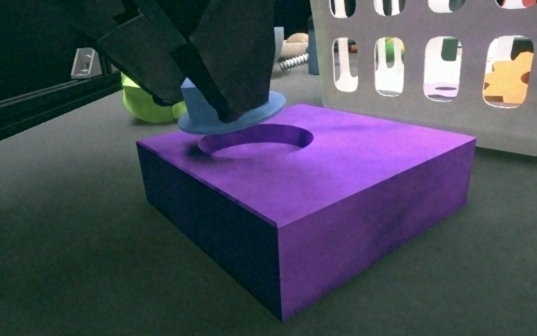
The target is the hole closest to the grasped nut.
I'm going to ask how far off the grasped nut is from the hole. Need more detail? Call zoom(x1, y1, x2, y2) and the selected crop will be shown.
zoom(140, 0, 410, 270)
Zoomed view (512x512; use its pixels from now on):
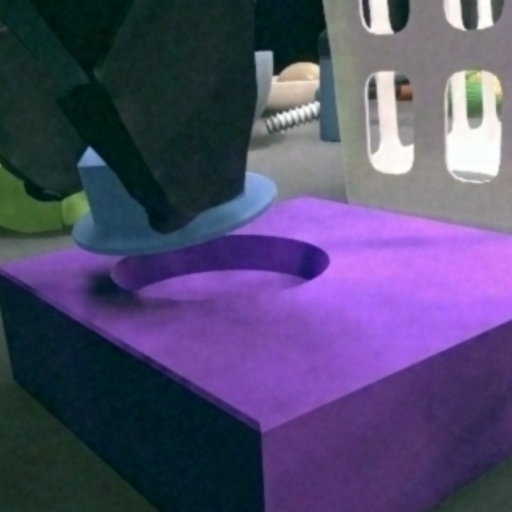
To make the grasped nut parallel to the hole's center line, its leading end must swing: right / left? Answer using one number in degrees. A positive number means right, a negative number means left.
-8
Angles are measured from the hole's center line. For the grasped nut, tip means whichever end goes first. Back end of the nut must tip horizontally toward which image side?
Right
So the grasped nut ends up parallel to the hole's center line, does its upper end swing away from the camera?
Yes
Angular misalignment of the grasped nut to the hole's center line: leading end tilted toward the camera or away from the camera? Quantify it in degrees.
Away, 6°
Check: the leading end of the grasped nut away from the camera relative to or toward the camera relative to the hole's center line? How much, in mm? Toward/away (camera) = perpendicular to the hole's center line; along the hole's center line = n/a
Toward, 6 mm
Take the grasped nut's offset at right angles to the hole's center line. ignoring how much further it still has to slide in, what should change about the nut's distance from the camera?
make it farther
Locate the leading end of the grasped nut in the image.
(176, 214)
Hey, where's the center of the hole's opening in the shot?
(220, 262)
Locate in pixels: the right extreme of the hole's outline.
(328, 254)
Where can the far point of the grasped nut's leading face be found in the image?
(175, 186)
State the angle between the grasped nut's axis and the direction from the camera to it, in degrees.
72°
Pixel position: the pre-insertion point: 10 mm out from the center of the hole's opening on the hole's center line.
(216, 207)
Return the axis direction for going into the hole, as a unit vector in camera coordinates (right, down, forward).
[0.05, 0.93, 0.37]
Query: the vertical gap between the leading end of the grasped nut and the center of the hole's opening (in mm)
10 mm
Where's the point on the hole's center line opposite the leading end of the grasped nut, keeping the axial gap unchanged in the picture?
(216, 204)
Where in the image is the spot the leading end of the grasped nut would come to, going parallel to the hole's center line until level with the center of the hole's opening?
(181, 275)
